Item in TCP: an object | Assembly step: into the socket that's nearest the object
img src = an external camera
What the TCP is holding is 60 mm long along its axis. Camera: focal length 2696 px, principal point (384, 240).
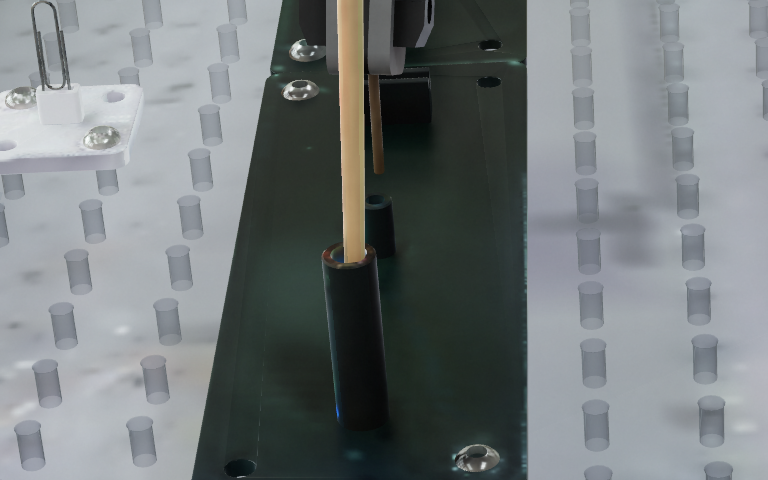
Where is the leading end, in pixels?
(379, 172)
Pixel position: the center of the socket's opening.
(375, 199)
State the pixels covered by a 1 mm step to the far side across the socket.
2.1
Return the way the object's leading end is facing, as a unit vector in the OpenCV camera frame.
[0.05, 0.86, 0.50]
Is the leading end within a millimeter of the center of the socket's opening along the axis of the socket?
No
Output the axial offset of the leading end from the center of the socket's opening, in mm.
2.9 mm
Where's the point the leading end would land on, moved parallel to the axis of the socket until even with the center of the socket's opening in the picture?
(380, 182)
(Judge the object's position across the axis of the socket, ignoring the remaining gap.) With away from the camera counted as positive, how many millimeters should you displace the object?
-8.0 mm
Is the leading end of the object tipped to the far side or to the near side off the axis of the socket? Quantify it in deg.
0°
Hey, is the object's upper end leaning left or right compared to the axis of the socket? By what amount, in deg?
Right, 1°
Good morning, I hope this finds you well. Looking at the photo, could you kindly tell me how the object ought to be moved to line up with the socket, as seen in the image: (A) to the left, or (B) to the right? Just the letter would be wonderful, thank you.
A
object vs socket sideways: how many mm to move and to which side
1.5 mm, left
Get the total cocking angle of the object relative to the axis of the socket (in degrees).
1°
